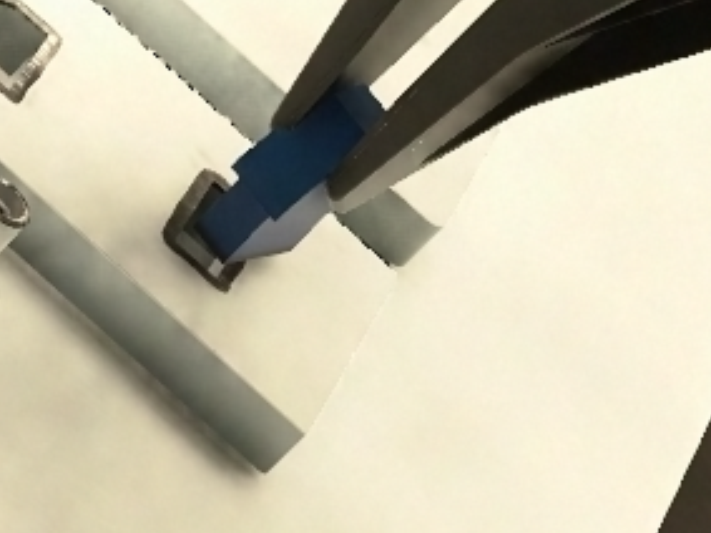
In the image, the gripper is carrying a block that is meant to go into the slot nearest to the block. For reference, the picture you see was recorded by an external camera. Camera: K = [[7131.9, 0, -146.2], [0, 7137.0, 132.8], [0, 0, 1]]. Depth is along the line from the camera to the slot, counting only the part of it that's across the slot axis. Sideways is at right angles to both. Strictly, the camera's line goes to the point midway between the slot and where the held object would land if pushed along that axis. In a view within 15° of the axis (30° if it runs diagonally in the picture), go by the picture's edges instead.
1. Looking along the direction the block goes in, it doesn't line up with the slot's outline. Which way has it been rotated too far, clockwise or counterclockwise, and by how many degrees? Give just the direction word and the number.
clockwise 23
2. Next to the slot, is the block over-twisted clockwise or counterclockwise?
clockwise
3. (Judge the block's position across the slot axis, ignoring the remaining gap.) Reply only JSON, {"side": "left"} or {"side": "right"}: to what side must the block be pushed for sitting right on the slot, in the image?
{"side": "left"}
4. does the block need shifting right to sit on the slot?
no
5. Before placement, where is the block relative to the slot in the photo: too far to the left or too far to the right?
It's too far to the right.
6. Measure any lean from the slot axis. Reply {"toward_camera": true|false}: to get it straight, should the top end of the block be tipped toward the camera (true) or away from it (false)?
{"toward_camera": true}
